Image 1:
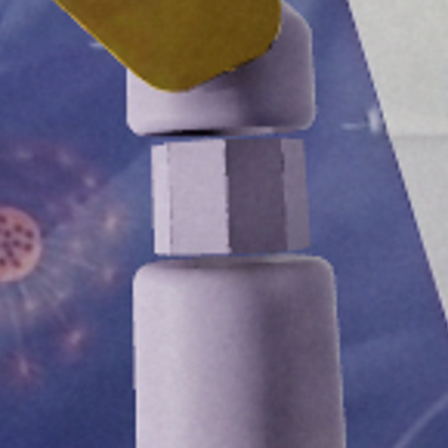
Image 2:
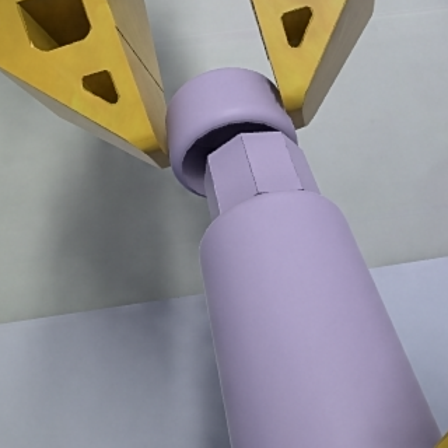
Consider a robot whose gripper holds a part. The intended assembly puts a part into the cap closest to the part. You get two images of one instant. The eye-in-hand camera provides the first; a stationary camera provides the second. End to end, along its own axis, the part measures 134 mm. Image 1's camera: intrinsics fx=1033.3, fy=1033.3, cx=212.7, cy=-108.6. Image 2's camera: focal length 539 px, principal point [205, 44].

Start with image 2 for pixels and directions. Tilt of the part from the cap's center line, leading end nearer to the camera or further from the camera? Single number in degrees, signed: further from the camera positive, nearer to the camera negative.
0.0
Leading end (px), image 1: [227, 143]
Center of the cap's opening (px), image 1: [222, 131]
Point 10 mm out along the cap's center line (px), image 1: [226, 223]
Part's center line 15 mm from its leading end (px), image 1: [233, 287]
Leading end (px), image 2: [253, 166]
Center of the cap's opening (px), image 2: [236, 162]
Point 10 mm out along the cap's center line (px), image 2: [250, 213]
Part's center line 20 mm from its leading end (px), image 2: [288, 282]
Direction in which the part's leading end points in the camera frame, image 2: [-0.17, -0.58, 0.79]
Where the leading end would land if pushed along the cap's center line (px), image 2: [251, 160]
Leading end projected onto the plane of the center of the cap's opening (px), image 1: [227, 130]
